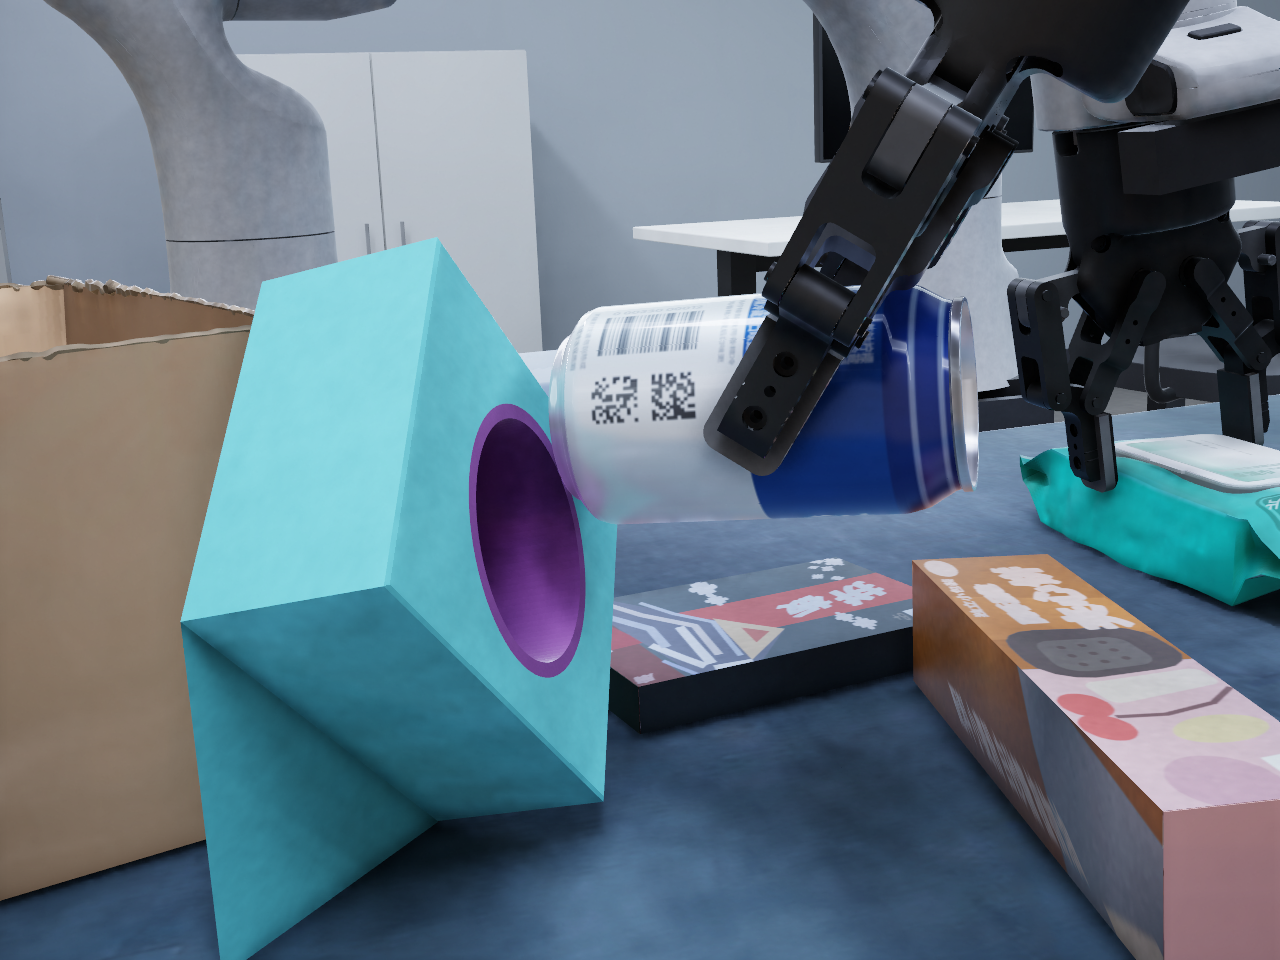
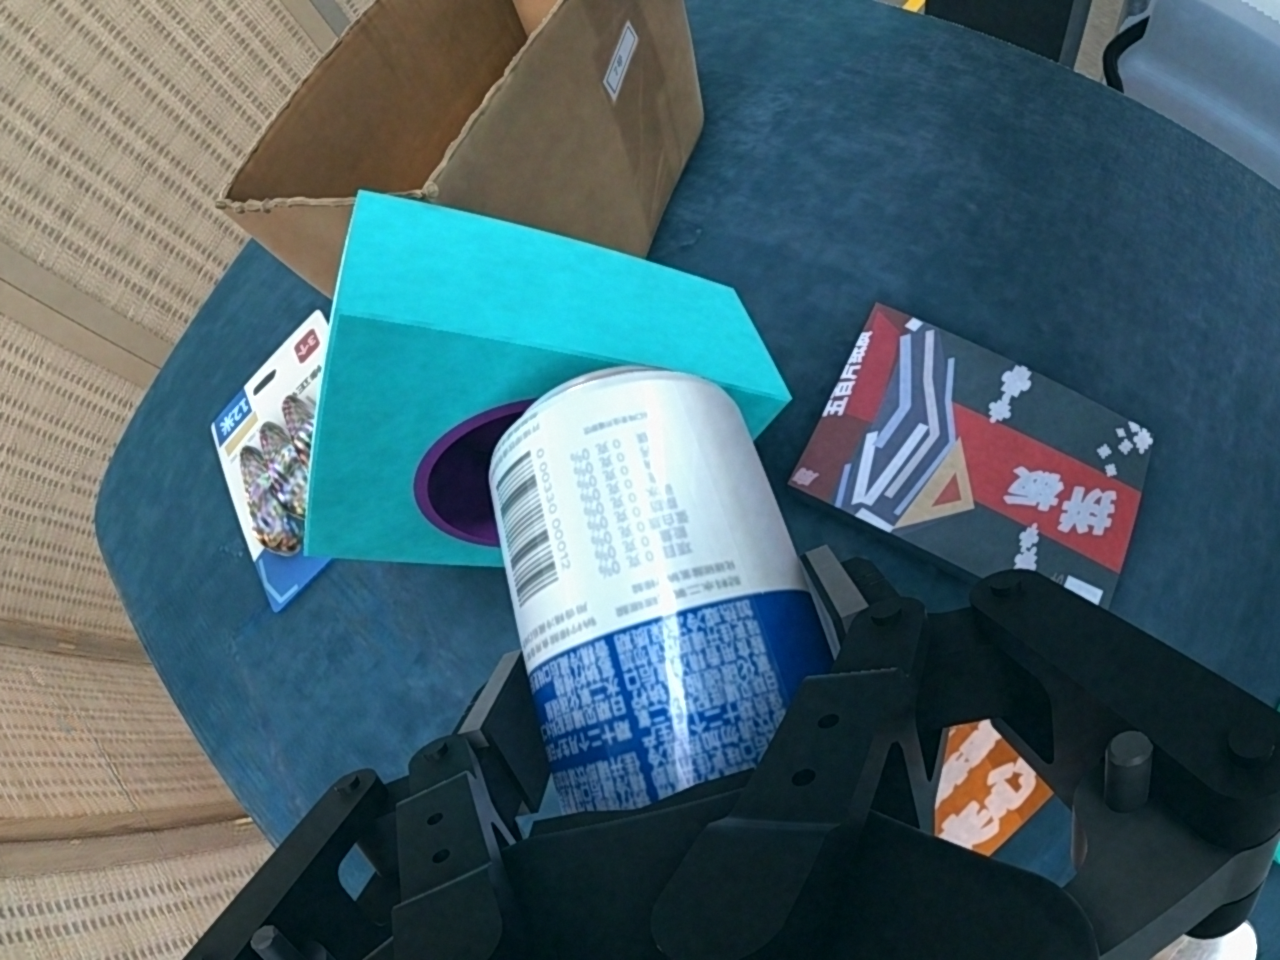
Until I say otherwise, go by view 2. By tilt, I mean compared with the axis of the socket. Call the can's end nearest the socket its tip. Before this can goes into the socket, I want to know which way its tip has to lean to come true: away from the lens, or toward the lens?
Away from the lens
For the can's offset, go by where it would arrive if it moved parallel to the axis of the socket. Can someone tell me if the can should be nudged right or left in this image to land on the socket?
It should be nudged left.
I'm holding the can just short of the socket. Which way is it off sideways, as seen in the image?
Right.
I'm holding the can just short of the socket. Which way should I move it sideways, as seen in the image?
Left.
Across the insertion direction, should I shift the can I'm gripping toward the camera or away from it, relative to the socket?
I should shift it away from the camera.
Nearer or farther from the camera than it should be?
nearer
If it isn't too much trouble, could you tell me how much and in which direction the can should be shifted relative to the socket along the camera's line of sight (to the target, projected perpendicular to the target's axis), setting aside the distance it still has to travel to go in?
35 mm away from the camera
